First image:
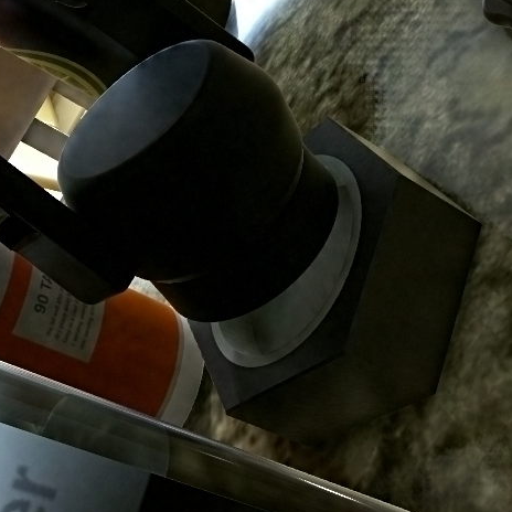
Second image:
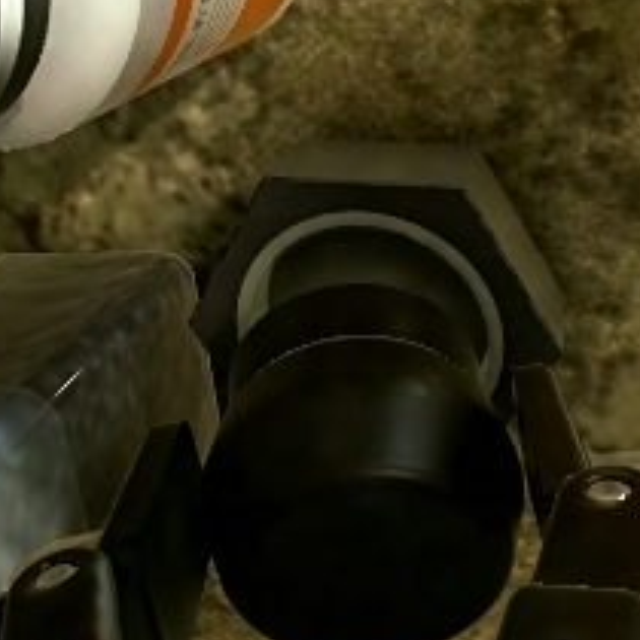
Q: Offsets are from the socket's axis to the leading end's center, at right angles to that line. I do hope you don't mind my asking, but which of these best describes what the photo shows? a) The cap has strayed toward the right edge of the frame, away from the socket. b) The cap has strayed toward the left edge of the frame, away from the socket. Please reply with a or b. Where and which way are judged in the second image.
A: a
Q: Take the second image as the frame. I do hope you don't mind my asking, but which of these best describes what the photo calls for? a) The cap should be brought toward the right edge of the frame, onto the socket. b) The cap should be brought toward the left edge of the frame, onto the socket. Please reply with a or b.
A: b
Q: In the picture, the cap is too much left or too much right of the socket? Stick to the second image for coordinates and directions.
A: Too much right
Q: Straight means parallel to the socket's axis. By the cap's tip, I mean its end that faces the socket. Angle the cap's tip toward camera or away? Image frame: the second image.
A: away
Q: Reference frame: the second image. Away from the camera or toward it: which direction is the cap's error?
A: Away from the camera.
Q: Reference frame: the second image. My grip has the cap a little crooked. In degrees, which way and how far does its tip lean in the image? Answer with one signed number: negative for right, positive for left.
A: 17.9°
